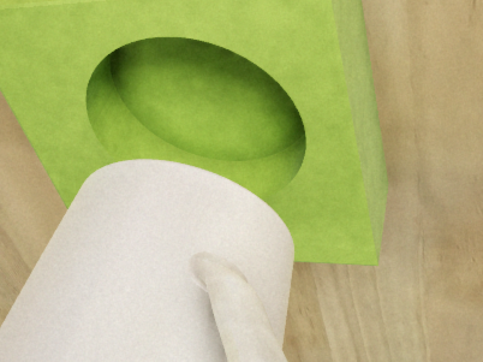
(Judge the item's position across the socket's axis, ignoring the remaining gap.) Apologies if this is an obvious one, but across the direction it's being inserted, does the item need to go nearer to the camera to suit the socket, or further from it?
nearer

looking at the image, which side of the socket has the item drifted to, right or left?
right

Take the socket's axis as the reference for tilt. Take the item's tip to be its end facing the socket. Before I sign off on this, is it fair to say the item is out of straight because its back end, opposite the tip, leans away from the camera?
Yes
